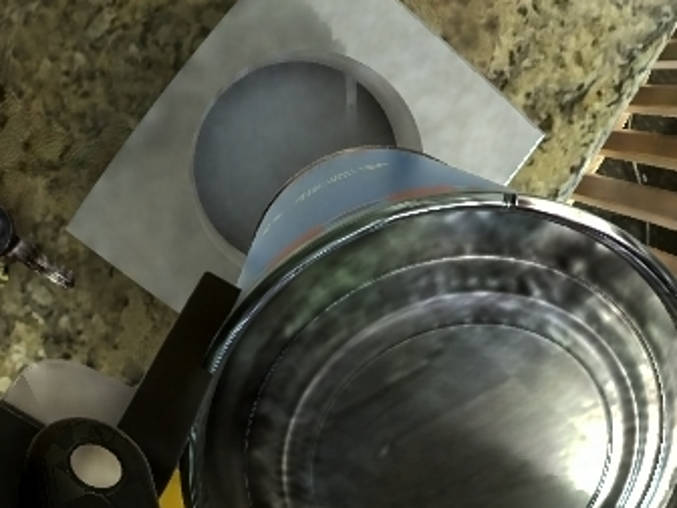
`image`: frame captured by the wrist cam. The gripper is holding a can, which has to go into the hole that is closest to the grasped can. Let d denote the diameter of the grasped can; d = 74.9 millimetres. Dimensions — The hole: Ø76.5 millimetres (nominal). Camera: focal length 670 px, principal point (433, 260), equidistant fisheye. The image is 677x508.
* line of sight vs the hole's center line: 8°
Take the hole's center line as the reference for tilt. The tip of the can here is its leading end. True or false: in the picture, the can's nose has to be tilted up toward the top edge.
False
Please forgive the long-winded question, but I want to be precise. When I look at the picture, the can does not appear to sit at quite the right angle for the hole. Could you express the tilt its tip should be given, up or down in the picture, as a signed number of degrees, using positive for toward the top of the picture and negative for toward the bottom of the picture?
-2°
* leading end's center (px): (378, 277)
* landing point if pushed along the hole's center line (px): (357, 258)
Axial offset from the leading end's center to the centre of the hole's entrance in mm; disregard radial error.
Hard to tell when looking along the axis: roughly 22 to 45 mm. A side view would help.
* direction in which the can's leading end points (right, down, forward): [-0.19, -0.21, 0.96]
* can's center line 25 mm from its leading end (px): (389, 301)
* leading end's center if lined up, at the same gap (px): (322, 174)
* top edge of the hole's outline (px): (308, 49)
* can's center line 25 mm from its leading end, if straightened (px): (400, 297)
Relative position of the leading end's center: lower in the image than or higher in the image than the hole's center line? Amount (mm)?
29.6 mm lower
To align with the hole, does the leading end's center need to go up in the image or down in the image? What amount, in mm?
29.6 mm up
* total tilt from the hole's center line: 7°
